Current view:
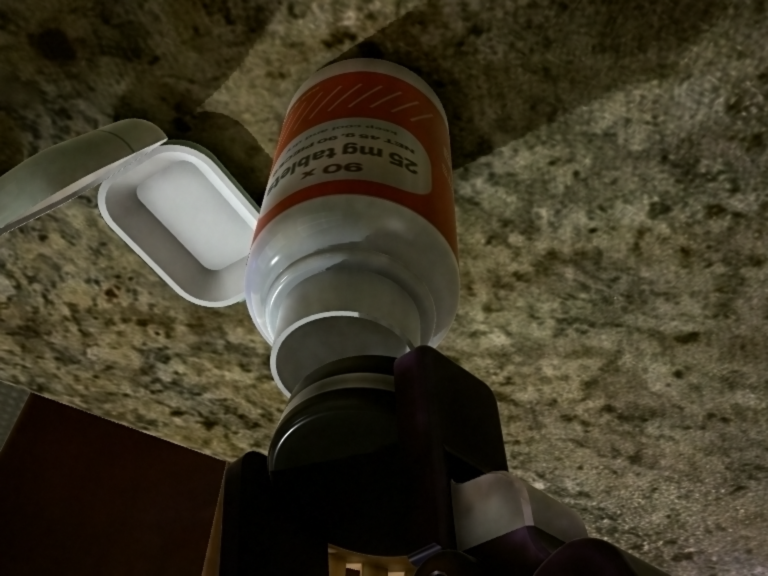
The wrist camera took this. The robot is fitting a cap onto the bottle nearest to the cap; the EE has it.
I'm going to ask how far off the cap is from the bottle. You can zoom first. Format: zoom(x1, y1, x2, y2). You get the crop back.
zoom(170, 110, 620, 560)
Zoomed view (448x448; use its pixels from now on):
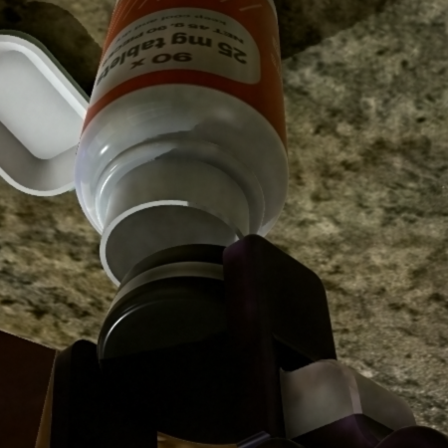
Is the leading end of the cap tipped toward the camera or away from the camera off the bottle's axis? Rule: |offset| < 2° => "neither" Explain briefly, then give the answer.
If it were straight, the cap would be seen about 49° from end-on
It's seen about 44° from end-on
Its tail end leans 49 - 44 = 5° toward the camera, so its leading end points away from the camera
So: away
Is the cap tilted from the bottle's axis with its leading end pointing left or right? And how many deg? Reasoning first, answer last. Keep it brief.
Leading end at (212, 322)
10 mm back along its center line: (203, 359)
If it were straight, that would be at (211, 363)
The difference has a component of 7.8 px left
At about 5.3 px/mm, that's 7.8 / 5.3 = 1.5 mm
Its tail end leans asin(1.5 / 10) = 9° that way, so its leading end points right
So: right, 9°
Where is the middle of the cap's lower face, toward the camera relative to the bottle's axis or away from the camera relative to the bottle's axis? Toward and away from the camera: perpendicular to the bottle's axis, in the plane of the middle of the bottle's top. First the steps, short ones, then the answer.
Leading end at (212, 322), bottle at (174, 257)
Gap along the axis ≈ 14.9 mm
Pushed straight on, it lands at (214, 269)
Its miss has a component of 9.5 px away from the camera
Scale that way ≈ 3.34 px/mm
Offset = 9.5 / 3.34 = 2.8 mm
So: away
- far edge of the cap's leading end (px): (205, 392)
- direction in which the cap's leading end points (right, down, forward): [0.17, -0.53, 0.83]
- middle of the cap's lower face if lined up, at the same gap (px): (169, 310)
